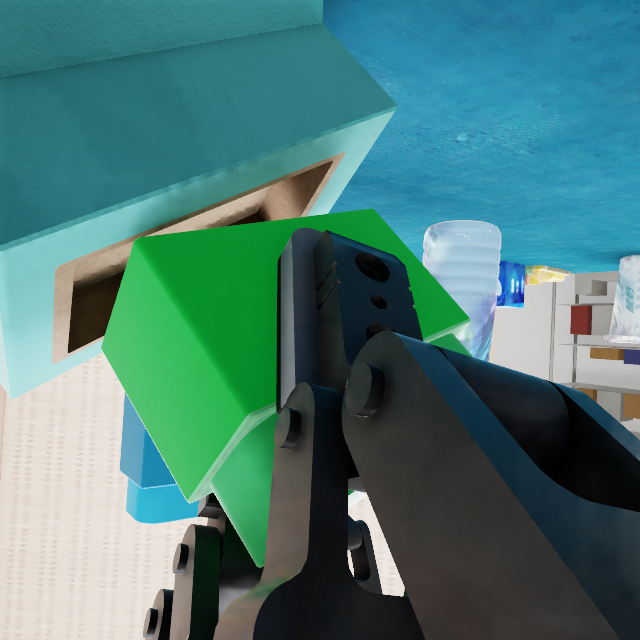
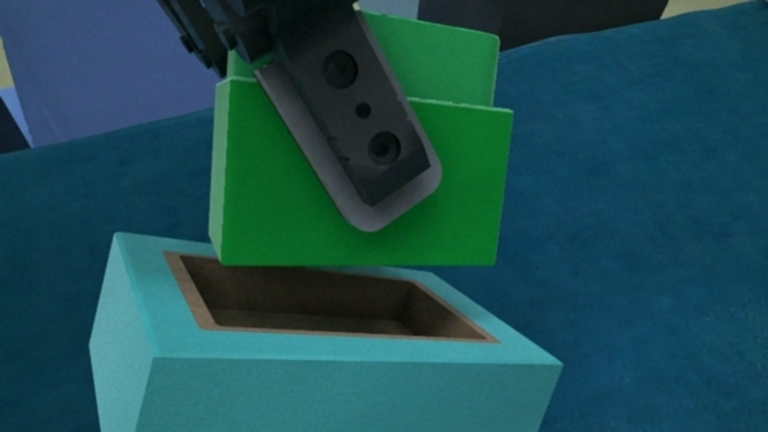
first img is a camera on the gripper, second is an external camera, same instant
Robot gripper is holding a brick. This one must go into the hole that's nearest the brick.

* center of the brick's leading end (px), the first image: (249, 271)
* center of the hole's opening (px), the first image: (207, 252)
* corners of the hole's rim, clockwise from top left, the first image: (74, 265), (334, 159), (283, 244), (67, 354)
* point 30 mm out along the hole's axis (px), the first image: (290, 355)
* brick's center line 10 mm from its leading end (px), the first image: (274, 305)
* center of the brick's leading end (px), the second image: (349, 249)
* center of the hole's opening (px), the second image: (337, 298)
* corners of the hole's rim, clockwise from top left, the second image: (178, 254), (411, 281), (488, 339), (216, 326)
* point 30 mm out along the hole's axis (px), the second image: (375, 174)
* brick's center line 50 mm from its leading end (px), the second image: (368, 31)
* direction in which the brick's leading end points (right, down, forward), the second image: [-0.09, 0.99, 0.14]
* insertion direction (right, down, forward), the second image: [-0.29, 0.94, 0.17]
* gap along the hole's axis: 10.4 mm
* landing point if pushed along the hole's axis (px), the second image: (337, 290)
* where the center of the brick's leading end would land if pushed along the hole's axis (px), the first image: (220, 235)
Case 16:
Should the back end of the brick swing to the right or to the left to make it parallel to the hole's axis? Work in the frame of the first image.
right
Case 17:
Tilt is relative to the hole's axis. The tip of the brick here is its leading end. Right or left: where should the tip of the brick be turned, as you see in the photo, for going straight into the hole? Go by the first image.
left
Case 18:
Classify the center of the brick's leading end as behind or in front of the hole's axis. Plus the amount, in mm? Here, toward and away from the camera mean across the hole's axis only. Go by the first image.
in front, 2.9 mm
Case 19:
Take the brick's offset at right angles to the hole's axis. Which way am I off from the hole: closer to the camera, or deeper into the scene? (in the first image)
Closer to the camera.
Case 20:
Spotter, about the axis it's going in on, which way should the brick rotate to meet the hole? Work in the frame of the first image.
Counterclockwise
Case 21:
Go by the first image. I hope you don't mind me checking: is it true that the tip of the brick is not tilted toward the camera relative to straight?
Yes
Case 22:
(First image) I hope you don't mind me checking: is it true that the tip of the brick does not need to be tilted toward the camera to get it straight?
No
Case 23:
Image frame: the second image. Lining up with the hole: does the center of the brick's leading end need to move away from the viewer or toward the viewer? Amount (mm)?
toward, 5.3 mm
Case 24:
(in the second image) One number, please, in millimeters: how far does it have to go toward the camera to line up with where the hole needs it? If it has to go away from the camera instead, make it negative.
+5.3 mm
